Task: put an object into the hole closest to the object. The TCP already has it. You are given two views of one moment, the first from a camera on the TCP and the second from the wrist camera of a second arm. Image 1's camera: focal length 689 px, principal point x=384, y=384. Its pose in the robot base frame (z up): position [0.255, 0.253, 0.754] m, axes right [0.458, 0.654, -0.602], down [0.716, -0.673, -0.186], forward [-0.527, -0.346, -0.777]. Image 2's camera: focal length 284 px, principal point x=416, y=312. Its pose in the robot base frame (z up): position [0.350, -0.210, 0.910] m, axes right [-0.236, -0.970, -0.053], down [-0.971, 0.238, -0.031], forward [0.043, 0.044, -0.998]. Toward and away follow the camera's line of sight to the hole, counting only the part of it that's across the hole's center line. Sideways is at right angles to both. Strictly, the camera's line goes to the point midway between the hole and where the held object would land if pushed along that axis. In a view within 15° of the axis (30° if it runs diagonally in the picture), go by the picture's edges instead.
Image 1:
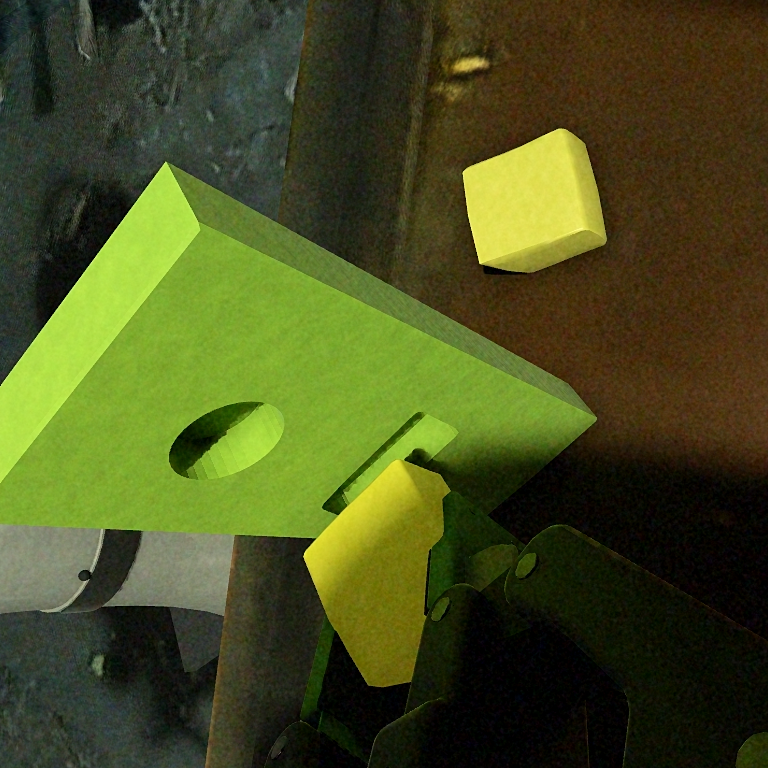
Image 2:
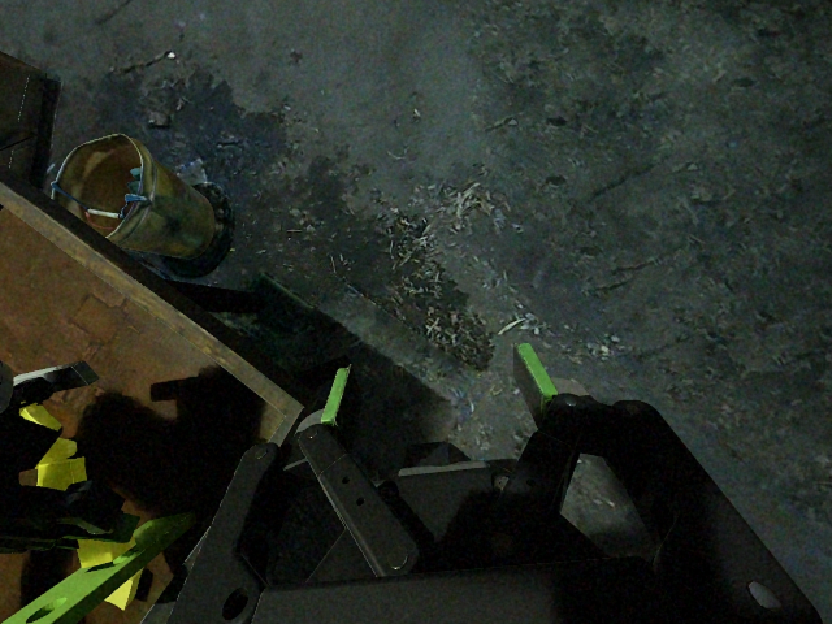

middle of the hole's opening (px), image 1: x=387, y=471
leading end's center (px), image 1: x=367, y=515
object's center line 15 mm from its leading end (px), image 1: x=397, y=568
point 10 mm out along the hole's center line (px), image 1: x=406, y=504
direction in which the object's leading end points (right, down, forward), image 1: [-0.45, -0.68, 0.58]
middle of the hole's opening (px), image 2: x=113, y=560
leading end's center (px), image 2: x=110, y=556
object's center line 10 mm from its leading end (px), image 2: x=107, y=547
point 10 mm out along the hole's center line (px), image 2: x=111, y=551
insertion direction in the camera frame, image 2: [0.24, 0.97, -0.04]
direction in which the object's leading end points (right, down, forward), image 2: [0.27, 0.96, 0.00]
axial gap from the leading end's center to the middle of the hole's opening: 8.5 mm
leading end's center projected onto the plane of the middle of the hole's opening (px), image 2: x=112, y=564
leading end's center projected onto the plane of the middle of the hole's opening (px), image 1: x=352, y=486
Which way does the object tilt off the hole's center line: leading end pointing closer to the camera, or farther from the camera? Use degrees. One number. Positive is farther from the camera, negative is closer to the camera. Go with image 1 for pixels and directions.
3
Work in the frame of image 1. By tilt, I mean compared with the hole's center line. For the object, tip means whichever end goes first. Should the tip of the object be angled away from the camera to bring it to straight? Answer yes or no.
no
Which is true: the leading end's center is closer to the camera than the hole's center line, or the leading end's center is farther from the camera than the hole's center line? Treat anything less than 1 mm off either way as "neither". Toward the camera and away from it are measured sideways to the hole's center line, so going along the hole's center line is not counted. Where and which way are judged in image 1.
closer
